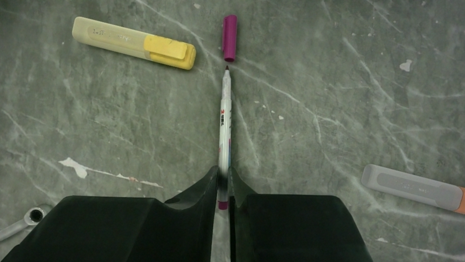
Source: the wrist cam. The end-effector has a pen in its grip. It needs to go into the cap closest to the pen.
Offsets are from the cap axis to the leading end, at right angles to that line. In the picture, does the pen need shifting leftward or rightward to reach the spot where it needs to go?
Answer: It needs shifting rightward.
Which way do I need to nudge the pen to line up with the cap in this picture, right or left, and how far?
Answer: Right, 1.9 mm
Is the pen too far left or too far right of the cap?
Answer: left
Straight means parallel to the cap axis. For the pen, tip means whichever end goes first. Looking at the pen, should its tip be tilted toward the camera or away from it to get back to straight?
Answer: toward
